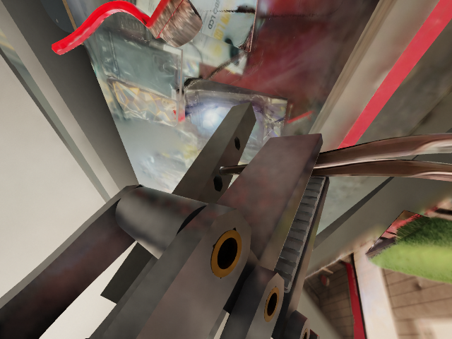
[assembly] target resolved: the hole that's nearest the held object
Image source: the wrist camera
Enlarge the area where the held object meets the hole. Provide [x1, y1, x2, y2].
[180, 120, 280, 220]
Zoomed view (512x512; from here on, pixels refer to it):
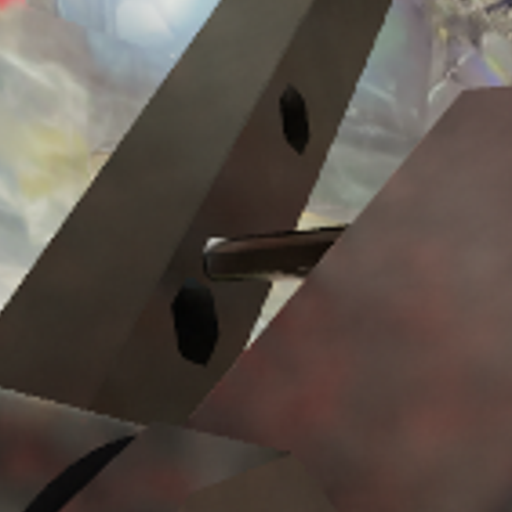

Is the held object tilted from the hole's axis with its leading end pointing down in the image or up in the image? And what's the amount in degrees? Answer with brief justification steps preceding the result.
Leading end at x=212, y=260
10 mm back along its center line: x=284, y=256
If it were straight, that would be at x=288, y=255
The difference has a component of 1.1 px down in the image
At about 8.68 px/mm, that's 1.1 / 8.68 = 0.1 mm
Its tail end leans asin(0.1 / 10) = 1° that way, so its leading end points up in the image
=> 1 deg up

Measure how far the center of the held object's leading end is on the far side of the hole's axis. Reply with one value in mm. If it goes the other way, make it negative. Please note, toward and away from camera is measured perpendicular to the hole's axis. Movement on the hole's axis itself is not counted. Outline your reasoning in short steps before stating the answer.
Leading end at x=212, y=260, hole at x=196, y=321
Gap along the axis ≈ 1.5 mm
Pushed straight in, it lands at x=201, y=261
Its miss has a component of 8.3 px farther from the camera
Scale that way ≈ 4.26 px/mm
Offset = 8.3 / 4.26 = 1.9 mm
=> 1.9

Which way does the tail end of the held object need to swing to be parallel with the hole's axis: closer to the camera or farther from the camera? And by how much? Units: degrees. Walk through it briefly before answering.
Leading end at x=212, y=260
10 mm back along its center line: x=284, y=256
If it were straight, that would be at x=288, y=255
The difference has a component of 3.3 px closer to the camera
At about 3.7 px/mm, that's 3.3 / 3.7 = 0.9 mm
Its tail end leans asin(0.9 / 10) = 5° that way, so its leading end points farther from the camera
=> 5 deg farther

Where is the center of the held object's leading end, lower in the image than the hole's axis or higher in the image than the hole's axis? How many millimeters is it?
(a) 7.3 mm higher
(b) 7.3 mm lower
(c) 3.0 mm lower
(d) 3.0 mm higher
a

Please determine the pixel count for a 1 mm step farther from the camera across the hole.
4.3

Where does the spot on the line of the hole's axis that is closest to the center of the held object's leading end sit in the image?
x=207, y=321
